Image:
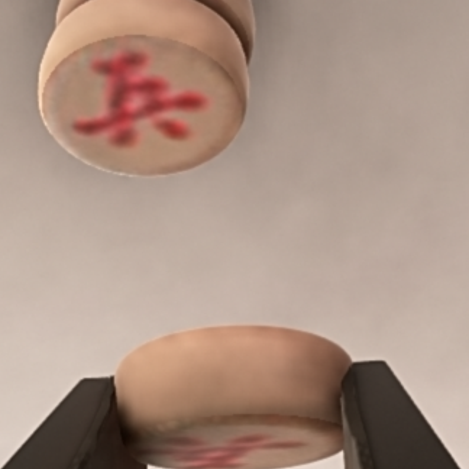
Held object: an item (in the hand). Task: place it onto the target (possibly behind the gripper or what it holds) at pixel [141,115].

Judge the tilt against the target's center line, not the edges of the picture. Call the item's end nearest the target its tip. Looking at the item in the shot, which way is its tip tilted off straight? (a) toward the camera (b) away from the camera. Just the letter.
a

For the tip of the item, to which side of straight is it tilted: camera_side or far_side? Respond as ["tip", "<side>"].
["tip", "camera_side"]

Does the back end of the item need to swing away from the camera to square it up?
No

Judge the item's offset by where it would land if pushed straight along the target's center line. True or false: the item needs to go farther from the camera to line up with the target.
False

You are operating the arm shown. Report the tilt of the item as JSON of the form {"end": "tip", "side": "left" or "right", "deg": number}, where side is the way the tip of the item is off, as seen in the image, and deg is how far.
{"end": "tip", "side": "left", "deg": 2}

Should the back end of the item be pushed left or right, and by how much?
Left, 2°

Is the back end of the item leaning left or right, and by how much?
Right, 2°

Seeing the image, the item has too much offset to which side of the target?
The right

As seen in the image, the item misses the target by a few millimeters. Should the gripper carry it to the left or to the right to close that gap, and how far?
To the left, 12 mm

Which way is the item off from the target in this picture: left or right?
right
